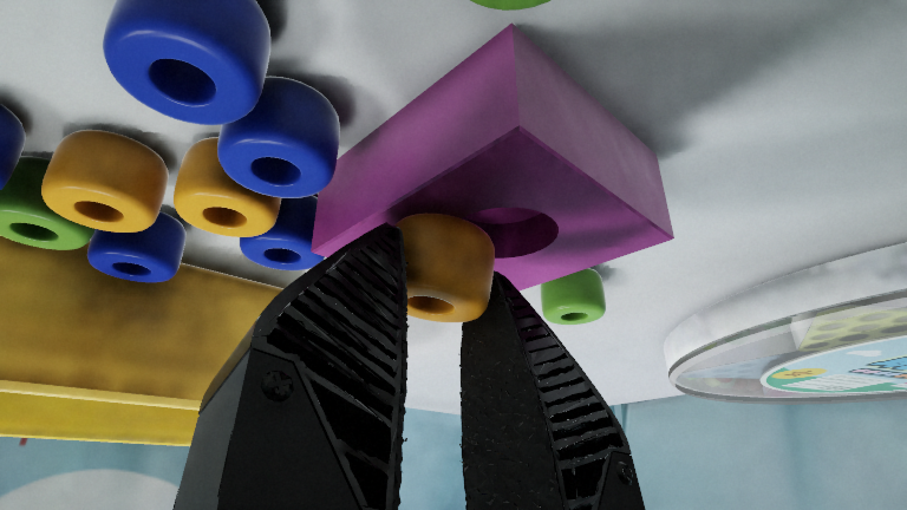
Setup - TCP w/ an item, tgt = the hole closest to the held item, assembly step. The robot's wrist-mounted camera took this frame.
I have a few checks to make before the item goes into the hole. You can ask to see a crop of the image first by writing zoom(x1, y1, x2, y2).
zoom(300, 0, 700, 400)
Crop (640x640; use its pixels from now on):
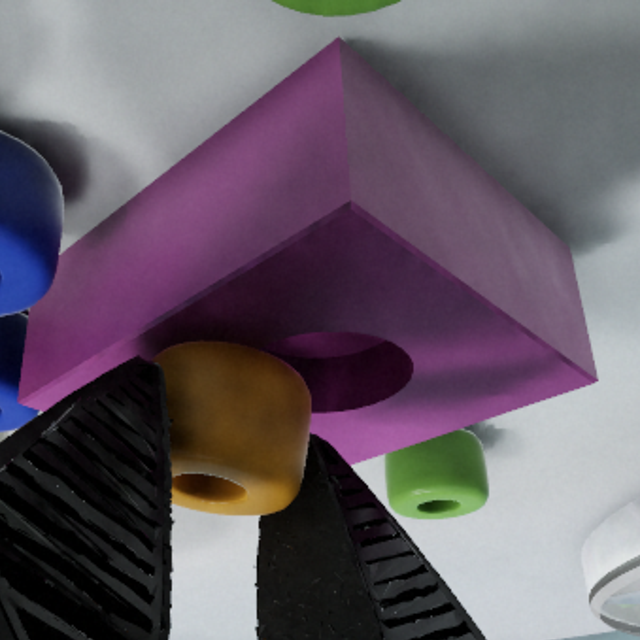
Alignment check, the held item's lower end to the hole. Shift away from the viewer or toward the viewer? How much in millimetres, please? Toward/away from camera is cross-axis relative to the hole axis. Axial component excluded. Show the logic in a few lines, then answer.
Leading end at (229, 379), hole at (325, 376)
Gap along the axis ≈ 2.4 mm
Pushed straight in, it lands at (229, 366)
Its miss has a component of 12.0 px toward the viewer
Scale that way ≈ 2.85 px/mm
Offset = 12.0 / 2.85 = 4.2 mm
So: Away, 4.2 mm
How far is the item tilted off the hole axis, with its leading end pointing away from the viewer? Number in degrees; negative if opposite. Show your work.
Leading end at (229, 379)
10 mm back along its center line: (218, 435)
If it were straight, that would be at (229, 436)
The difference has a component of 0.4 px toward the viewer
At about 2.59 px/mm, that's 0.4 / 2.59 = 0.2 mm
Its back end leans asin(0.2 / 10) = 1° that way, so its leading end points away from the viewer
So: +1
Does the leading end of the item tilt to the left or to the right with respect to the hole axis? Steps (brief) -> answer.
Leading end at (229, 379)
10 mm back along its center line: (218, 435)
If it were straight, that would be at (229, 436)
The difference has a component of 10.0 px to the left
At about 6.36 px/mm, that's 10.0 / 6.36 = 1.6 mm
Its back end leans asin(1.6 / 10) = 9° that way, so its leading end points to the right
So: Right
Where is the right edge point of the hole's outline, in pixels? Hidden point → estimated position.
(413, 373)
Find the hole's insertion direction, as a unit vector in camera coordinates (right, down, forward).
[0.00, -0.90, 0.43]
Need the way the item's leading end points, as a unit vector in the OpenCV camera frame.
[0.15, -0.89, 0.43]
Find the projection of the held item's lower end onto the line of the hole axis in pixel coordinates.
(326, 389)
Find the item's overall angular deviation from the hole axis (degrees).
9°
